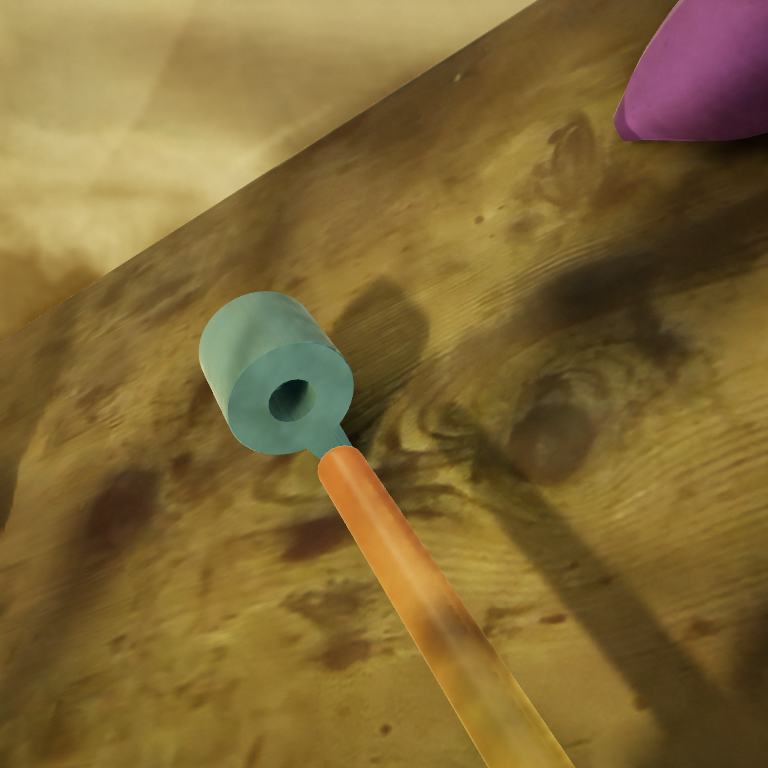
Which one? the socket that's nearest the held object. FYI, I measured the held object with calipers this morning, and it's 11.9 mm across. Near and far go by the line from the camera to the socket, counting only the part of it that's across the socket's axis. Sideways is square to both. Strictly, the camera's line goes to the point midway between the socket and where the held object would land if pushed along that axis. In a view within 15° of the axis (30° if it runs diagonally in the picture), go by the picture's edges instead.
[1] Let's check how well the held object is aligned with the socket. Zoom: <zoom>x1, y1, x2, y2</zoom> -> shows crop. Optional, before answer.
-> <zoom>190, 300, 530, 640</zoom>
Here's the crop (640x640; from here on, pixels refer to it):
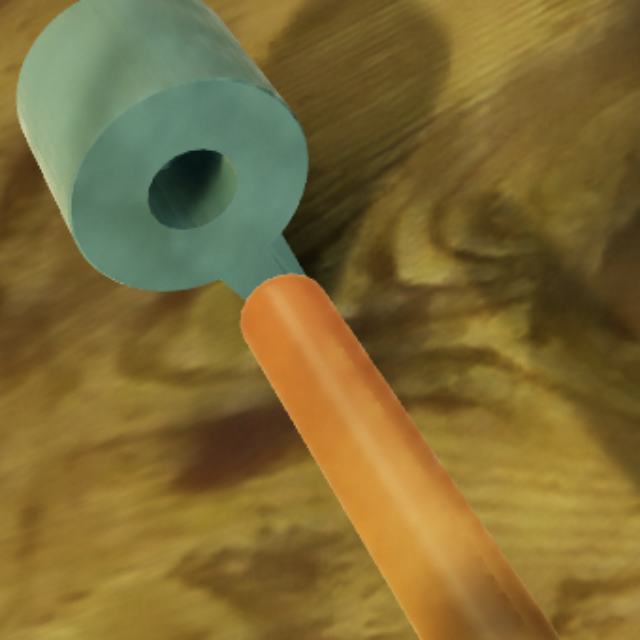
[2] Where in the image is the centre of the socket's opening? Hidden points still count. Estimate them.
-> (193, 190)
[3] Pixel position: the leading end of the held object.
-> (276, 302)
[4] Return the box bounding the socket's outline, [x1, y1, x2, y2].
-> [148, 149, 237, 229]
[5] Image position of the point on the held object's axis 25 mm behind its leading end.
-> (356, 428)
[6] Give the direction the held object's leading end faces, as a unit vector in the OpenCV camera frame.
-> [-0.42, -0.52, 0.74]
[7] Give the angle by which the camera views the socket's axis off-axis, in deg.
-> 39
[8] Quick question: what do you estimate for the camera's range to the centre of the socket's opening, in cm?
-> 21.3 cm
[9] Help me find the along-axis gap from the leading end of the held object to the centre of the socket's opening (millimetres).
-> 32.4
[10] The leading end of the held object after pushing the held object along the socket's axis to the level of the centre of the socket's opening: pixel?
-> (195, 173)
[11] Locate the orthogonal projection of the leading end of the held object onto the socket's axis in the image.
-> (273, 320)
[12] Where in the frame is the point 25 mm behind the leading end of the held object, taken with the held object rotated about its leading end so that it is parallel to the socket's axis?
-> (355, 427)
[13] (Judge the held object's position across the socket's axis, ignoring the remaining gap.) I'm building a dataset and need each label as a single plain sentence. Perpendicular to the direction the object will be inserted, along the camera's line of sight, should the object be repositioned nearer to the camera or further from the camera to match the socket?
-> It should be repositioned further from the camera.
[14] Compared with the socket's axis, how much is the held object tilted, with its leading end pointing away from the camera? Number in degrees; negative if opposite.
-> -1
